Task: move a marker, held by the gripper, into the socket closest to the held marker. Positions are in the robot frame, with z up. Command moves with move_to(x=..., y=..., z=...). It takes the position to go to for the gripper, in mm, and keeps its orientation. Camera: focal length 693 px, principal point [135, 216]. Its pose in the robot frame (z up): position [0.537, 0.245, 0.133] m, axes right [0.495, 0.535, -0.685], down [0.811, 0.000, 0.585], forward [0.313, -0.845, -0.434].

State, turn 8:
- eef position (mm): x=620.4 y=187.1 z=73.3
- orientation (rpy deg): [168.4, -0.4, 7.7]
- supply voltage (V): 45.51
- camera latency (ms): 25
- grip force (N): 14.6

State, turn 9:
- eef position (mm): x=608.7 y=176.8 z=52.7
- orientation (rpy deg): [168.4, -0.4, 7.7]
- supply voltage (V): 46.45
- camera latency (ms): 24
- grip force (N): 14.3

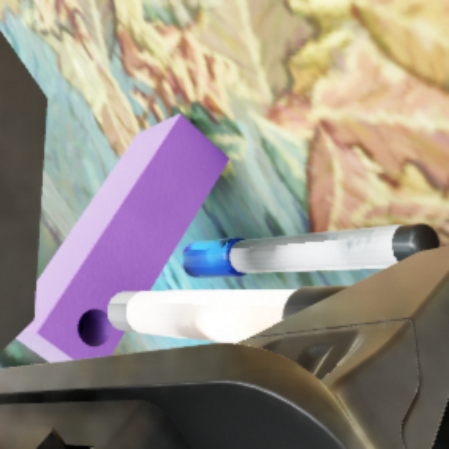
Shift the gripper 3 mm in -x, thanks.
move_to(x=605.7, y=176.8, z=52.7)

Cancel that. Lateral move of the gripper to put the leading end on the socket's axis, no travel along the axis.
move_to(x=616.5, y=177.9, z=52.4)

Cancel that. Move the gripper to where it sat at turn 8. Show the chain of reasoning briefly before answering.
Now at x=608.7 y=176.8 z=52.7
Move by x=11.7 y=10.3 z=20.6
x: 608.7 + 11.7 = 620.4
y: 176.8 + 10.3 = 187.1
z: 52.7 + 20.6 = 73.3
Answer: move_to(x=620.4, y=187.1, z=73.3)
